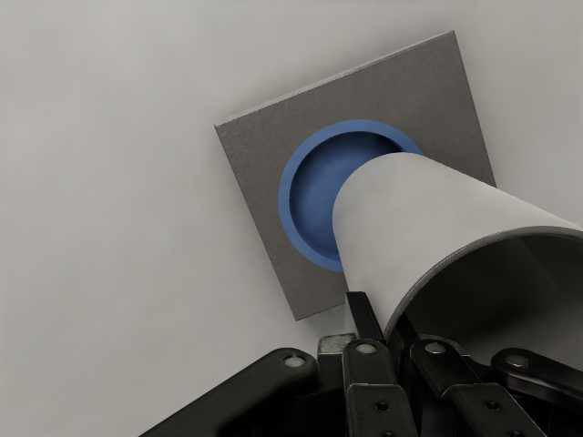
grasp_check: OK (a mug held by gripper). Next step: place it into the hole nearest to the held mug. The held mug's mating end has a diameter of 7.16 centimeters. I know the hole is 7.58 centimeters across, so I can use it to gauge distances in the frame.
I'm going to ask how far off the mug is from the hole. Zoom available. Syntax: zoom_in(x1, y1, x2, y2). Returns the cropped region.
zoom_in(210, 70, 540, 400)
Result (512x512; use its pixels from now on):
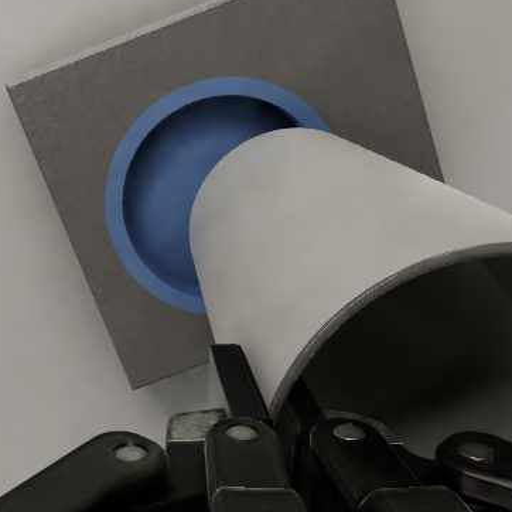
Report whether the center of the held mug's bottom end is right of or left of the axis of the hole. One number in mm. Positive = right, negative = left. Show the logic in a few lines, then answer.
Leading end at (287, 225), hole at (227, 201)
Gap along the axis ≈ 13.0 mm
Pushed straight in, it lands at (278, 217)
Its miss has a component of 52.3 px right
Scale that way ≈ 2.72 px/mm
Offset = 52.3 / 2.72 = 19.2 mm
Final answer: 19.2
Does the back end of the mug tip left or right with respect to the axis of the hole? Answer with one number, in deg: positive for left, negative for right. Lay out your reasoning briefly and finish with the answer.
Leading end at (287, 225)
50 mm back along its center line: (336, 284)
If it were straight, that would be at (334, 269)
The difference has a component of 3.5 px right
At about 3.43 px/mm, that's 3.5 / 3.43 = 1.0 mm
Its back end leans asin(1.0 / 50) = 1° that way, so its leading end points left
Final answer: -1
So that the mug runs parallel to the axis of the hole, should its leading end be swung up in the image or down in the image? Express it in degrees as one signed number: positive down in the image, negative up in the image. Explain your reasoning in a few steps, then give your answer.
Leading end at (287, 225)
50 mm back along its center line: (336, 284)
If it were straight, that would be at (334, 269)
The difference has a component of 14.8 px down in the image
At about 3.33 px/mm, that's 14.8 / 3.33 = 4.4 mm
Its back end leans asin(4.4 / 50) = 5° that way, so its leading end points up in the image
Final answer: 5
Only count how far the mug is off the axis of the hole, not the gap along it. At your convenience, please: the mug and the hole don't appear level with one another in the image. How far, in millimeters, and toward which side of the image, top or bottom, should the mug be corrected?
Toward the top, 6.3 mm
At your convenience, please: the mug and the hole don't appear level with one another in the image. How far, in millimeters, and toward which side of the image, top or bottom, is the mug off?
Toward the bottom, 6.3 mm
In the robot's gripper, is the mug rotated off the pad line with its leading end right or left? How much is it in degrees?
left, 4 deg
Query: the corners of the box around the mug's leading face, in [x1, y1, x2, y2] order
[189, 127, 385, 316]
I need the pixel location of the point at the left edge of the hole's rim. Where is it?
(122, 202)
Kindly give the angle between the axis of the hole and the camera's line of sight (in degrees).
17 deg
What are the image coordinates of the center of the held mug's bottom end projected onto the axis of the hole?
(234, 209)
